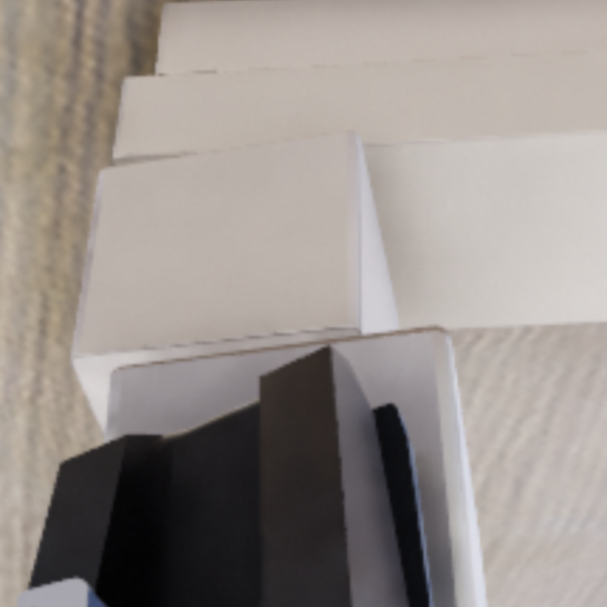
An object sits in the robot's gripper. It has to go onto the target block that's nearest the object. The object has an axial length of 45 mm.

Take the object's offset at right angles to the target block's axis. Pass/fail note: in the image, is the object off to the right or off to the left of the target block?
Off to the right
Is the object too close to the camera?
Yes.
